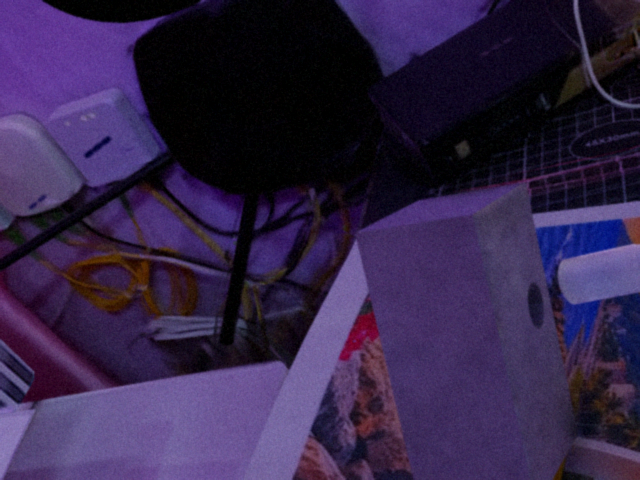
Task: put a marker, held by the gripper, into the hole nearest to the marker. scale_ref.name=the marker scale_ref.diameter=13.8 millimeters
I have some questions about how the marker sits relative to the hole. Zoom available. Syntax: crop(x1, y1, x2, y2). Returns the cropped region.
crop(430, 160, 640, 370)
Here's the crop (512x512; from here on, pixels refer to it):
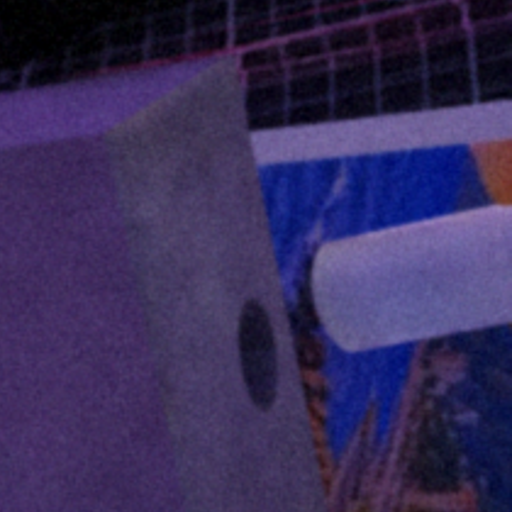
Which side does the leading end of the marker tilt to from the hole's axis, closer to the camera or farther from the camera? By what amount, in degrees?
6° farther
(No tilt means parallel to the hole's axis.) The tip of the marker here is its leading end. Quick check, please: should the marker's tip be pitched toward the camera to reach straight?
Yes
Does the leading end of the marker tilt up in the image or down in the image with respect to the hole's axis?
down
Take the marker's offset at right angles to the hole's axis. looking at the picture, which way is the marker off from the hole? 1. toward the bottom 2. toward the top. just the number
2
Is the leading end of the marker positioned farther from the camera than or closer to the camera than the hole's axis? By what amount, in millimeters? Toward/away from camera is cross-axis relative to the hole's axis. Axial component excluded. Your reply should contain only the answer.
6.6 mm closer
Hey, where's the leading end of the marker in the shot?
[330, 299]
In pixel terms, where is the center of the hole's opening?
[258, 354]
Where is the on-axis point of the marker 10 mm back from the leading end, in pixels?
[407, 282]
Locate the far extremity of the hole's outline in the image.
[276, 352]
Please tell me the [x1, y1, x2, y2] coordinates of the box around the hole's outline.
[238, 297, 277, 411]
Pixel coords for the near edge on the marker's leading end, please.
[308, 301]
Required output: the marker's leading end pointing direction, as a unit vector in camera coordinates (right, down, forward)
[-0.77, 0.23, 0.60]
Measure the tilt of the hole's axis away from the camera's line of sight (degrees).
72
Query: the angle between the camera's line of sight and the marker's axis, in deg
68
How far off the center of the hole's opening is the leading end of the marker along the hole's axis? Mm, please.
12.2 mm
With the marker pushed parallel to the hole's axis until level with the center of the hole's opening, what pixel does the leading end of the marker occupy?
[236, 308]
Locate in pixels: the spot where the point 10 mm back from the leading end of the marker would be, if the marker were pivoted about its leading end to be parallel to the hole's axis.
[411, 290]
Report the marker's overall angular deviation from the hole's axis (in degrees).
8
